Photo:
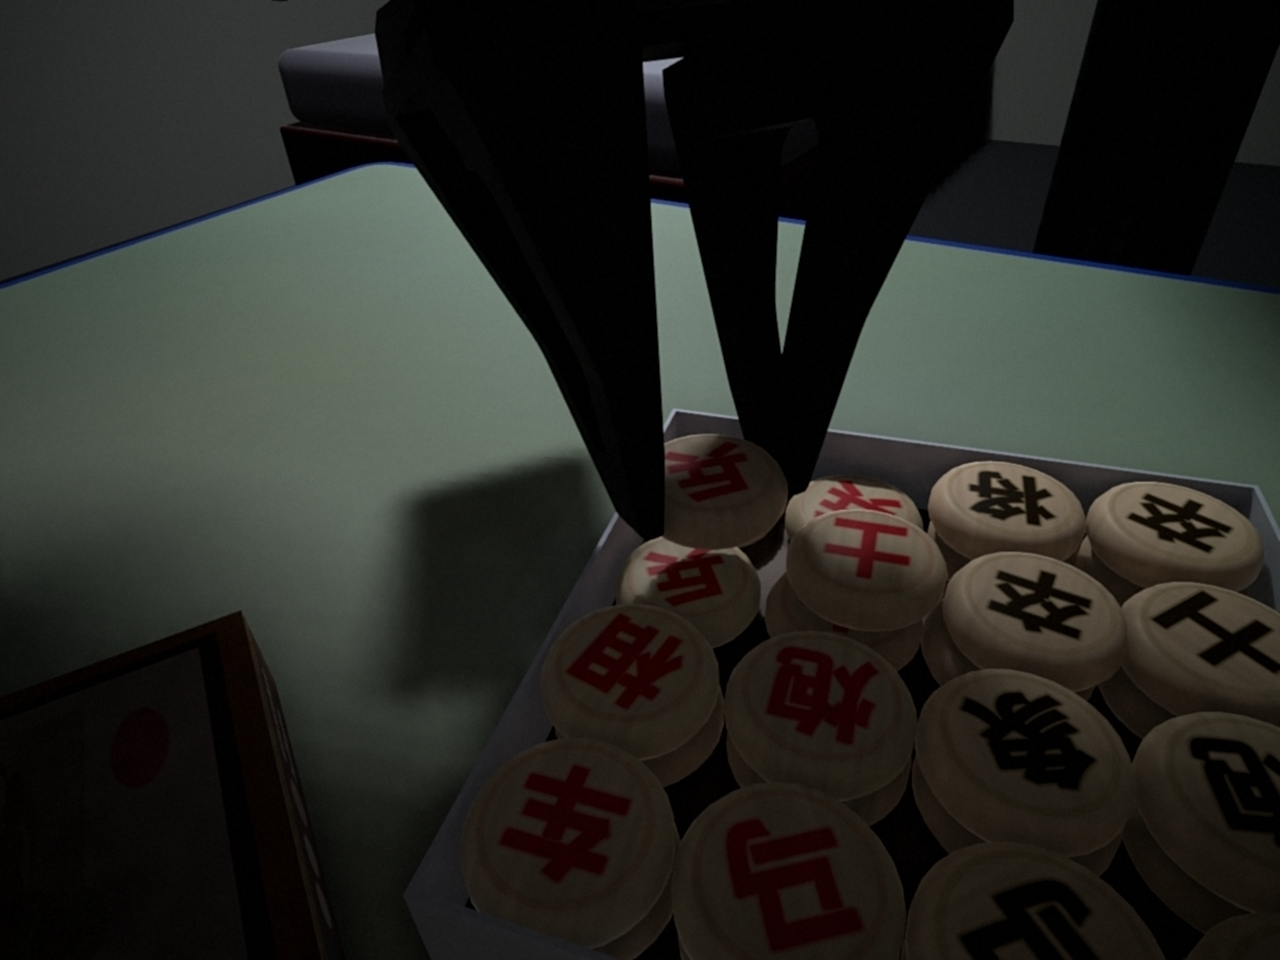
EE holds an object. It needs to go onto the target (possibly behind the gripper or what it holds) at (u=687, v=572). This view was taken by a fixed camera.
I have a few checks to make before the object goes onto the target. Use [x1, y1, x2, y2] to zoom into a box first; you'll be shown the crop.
[540, 390, 820, 670]
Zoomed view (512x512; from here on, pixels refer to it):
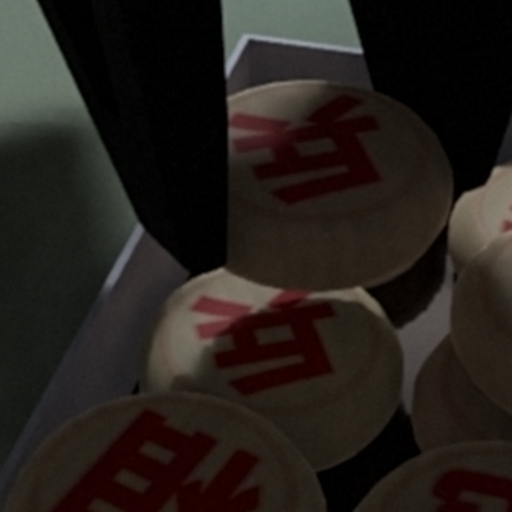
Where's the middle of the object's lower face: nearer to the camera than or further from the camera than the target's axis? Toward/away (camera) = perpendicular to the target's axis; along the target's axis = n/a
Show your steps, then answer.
Lower end at [309, 213], target at [269, 334]
Gap along the axis ≈ 11.5 mm
Pushed straight on, it lands at [308, 302]
Its miss has a component of 32.4 px further from the camera
Scale that way ≈ 6.73 px/mm
Offset = 32.4 / 6.73 = 4.8 mm
So: Further
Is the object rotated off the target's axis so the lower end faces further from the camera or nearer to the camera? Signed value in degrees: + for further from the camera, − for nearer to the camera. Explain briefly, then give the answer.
Lower end at [309, 213]
10 mm back along its center line: [311, 130]
If it were straight, that would be at [310, 129]
The difference has a component of 1.3 px nearer to the camera
At about 6.15 px/mm, that's 1.3 / 6.15 = 0.2 mm
Its top leans asin(0.2 / 10) = 1° that way, so its lower end points further from the camera
So: 1
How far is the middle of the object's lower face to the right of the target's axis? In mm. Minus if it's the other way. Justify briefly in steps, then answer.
Lower end at [309, 213], target at [269, 334]
Gap along the axis ≈ 11.5 mm
Pushed straight on, it lands at [308, 302]
Its miss has a component of 38.7 px to the right
Scale that way ≈ 9.98 px/mm
Offset = 38.7 / 9.98 = 3.9 mm
So: 3.9
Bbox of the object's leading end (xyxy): [180, 137, 441, 301]
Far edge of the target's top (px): [271, 253]
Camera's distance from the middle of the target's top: 14.6 cm
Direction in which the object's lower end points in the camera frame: [0.04, 0.79, 0.61]
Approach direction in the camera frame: [0.04, 0.81, 0.59]
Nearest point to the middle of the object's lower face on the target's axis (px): [268, 245]
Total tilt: 1°
